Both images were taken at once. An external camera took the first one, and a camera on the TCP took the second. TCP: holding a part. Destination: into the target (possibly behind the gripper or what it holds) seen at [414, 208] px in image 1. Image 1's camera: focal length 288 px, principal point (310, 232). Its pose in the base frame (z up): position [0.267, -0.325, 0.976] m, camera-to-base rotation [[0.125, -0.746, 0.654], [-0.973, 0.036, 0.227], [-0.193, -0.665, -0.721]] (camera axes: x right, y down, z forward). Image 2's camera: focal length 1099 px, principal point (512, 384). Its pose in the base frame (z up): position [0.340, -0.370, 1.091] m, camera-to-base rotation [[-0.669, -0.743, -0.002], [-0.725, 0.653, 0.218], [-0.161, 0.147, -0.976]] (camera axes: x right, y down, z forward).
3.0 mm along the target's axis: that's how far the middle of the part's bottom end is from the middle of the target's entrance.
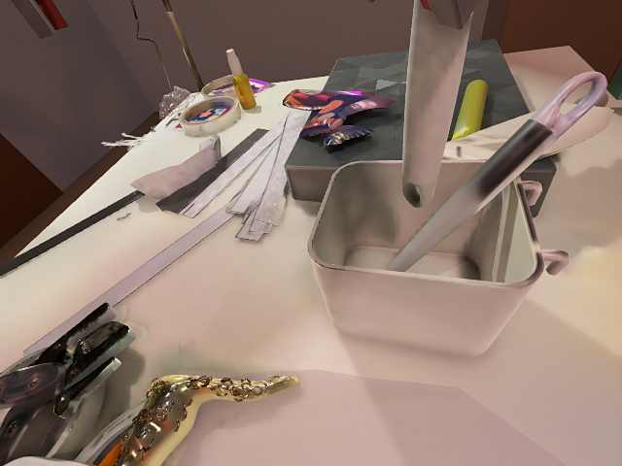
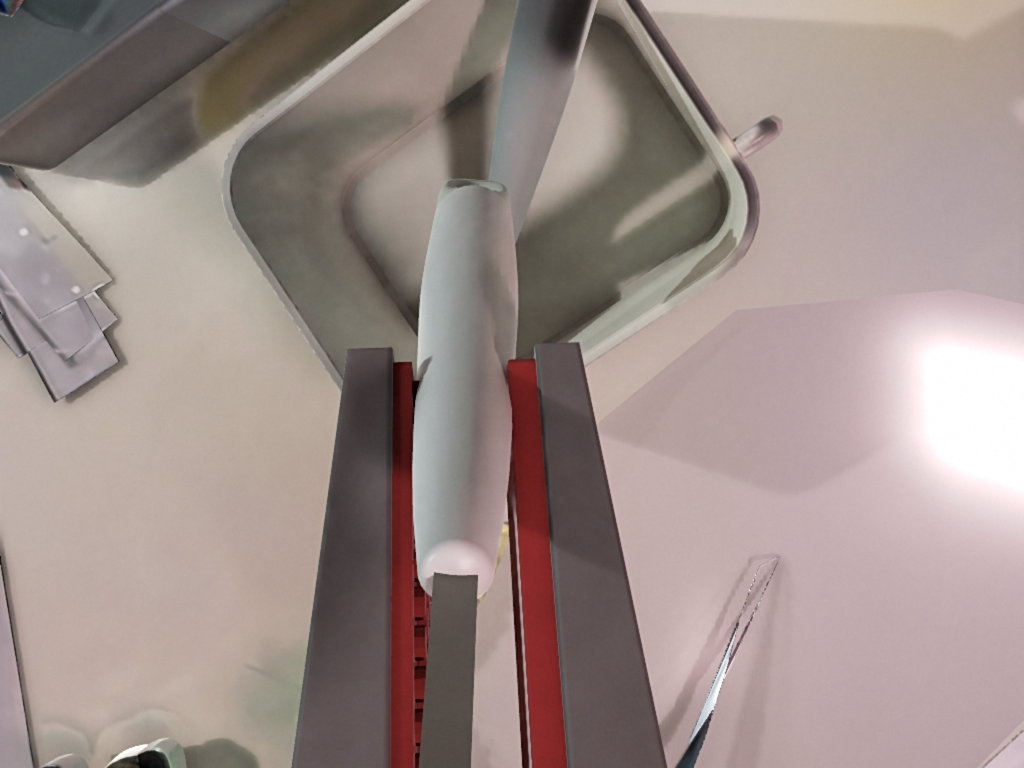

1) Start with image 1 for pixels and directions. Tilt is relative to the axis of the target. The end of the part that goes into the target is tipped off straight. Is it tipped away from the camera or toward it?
away
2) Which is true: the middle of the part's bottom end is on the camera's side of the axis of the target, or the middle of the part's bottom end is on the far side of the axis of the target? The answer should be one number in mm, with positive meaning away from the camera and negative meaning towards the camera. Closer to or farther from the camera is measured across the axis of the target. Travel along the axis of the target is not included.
1.1
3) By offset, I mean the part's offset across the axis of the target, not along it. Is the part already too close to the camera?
No
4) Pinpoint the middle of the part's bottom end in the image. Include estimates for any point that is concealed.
(416, 202)
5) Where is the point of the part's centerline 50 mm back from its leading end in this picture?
(426, 120)
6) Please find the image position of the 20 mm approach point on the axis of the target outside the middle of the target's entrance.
(417, 173)
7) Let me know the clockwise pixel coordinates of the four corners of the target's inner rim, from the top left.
(339, 162), (510, 161), (545, 287), (305, 261)
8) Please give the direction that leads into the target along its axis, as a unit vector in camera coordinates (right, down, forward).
[0.19, 0.66, 0.72]
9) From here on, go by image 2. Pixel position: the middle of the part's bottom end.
(474, 193)
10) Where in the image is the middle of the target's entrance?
(479, 199)
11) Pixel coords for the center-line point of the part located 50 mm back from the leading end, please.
(470, 266)
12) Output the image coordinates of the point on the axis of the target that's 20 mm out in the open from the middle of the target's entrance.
(457, 197)
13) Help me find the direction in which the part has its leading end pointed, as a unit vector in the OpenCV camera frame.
[-0.02, -0.38, 0.93]
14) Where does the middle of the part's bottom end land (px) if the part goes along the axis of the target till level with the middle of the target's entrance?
(477, 193)
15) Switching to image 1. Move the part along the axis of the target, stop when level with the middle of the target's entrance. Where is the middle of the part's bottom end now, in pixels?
(415, 206)
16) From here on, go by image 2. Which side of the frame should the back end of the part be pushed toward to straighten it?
Left
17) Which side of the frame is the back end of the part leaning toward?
Right
